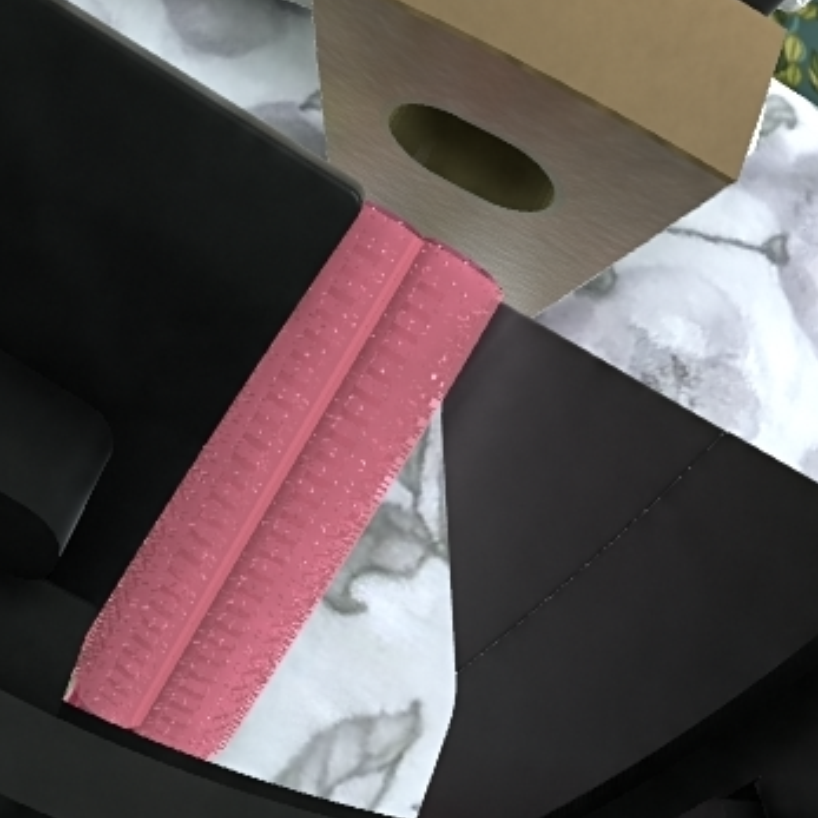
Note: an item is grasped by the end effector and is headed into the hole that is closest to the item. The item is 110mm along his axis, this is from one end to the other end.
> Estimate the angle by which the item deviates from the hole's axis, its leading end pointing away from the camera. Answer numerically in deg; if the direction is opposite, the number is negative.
-8.4
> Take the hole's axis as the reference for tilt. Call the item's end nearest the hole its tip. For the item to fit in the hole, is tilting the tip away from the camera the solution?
Yes
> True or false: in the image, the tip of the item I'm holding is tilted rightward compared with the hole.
True
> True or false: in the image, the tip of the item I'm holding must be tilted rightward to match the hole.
False
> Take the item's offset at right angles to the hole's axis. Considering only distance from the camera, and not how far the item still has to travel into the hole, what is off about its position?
It is too close to the camera
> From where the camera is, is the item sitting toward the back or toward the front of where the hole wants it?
front
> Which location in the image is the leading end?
(422, 240)
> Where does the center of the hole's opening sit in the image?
(469, 161)
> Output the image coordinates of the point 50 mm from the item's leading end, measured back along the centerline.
(245, 539)
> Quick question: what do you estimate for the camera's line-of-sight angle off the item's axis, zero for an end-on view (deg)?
83.6°
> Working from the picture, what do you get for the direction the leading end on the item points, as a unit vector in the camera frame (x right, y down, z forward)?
[0.51, -0.86, 0.10]
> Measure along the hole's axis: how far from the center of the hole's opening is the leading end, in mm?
17.4 mm
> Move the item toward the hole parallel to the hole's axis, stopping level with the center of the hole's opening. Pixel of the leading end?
(477, 140)
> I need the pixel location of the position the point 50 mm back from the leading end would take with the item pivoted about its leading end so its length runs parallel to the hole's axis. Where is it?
(250, 559)
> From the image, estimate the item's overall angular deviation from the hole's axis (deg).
8.7°
